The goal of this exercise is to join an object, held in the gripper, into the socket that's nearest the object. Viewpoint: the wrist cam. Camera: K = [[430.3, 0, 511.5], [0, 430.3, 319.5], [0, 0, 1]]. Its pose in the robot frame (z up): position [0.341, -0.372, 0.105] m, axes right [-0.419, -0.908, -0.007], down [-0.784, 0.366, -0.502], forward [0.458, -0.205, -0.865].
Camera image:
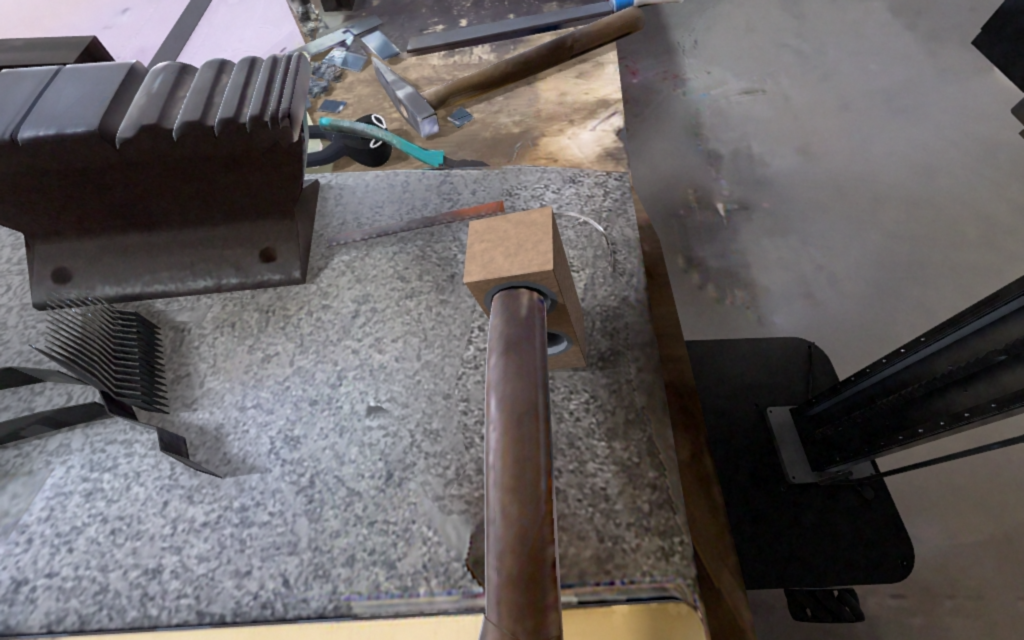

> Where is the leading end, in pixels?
(518, 302)

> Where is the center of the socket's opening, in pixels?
(520, 302)

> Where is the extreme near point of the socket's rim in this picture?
(521, 285)

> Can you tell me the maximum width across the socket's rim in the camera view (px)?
60

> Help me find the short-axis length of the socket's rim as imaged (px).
32

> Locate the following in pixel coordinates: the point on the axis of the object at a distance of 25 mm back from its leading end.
(517, 349)

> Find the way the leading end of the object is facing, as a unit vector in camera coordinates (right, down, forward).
[0.02, -0.87, 0.50]

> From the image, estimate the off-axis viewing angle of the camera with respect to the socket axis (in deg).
58

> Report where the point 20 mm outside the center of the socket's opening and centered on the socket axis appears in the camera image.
(519, 339)

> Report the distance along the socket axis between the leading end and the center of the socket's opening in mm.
1 mm

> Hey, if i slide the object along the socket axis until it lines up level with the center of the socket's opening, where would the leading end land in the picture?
(518, 301)

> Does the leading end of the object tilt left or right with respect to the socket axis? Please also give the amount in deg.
1° left

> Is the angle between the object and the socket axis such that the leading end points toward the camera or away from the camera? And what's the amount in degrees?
0°

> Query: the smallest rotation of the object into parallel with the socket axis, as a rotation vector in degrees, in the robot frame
[0, 0, -1]

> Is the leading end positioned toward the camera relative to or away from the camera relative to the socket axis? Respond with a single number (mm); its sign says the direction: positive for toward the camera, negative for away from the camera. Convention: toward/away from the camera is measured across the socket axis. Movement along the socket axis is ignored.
1

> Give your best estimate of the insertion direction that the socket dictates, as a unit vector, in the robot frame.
[0.90, -0.45, 0.00]

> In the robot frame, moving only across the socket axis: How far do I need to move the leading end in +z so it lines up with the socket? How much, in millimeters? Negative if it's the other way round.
-1

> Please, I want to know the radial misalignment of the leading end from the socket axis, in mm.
2
